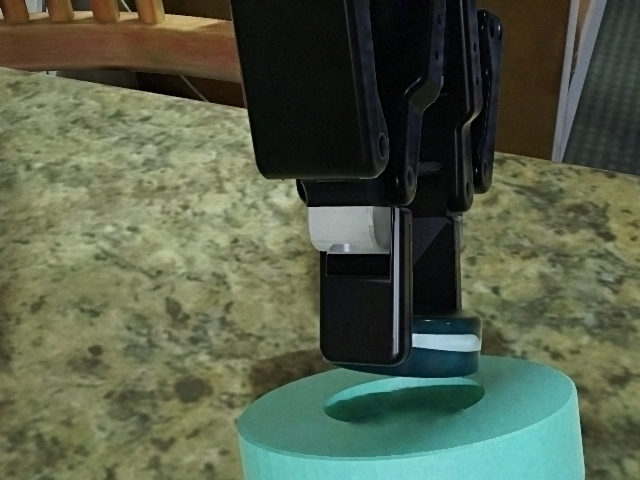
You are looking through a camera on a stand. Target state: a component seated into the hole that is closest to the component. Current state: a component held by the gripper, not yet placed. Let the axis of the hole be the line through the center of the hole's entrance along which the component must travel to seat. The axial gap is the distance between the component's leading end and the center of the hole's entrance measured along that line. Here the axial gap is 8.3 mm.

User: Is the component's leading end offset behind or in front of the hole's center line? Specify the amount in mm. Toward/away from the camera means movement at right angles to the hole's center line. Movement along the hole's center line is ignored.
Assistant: 2.9 mm behind

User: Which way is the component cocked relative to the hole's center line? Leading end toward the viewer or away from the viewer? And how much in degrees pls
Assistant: 5° toward

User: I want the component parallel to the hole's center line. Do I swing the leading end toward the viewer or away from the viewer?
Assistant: away

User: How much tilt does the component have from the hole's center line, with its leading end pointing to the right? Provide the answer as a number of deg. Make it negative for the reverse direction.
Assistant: -11

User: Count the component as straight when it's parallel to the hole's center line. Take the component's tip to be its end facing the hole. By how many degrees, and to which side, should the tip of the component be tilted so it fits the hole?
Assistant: 11° to the right

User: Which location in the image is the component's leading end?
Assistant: [400, 363]

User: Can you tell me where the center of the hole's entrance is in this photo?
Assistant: [403, 398]

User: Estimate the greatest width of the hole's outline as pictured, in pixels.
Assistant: 163

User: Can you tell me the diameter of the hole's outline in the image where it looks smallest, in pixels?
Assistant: 46

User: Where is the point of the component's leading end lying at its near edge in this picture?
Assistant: [403, 377]

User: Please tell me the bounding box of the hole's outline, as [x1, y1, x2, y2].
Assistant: [322, 375, 484, 424]

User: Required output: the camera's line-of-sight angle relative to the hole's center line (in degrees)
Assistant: 74

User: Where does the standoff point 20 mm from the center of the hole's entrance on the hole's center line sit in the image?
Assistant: [394, 322]

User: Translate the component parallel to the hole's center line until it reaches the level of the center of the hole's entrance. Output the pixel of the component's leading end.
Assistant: [404, 394]

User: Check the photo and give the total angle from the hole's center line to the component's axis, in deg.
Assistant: 12
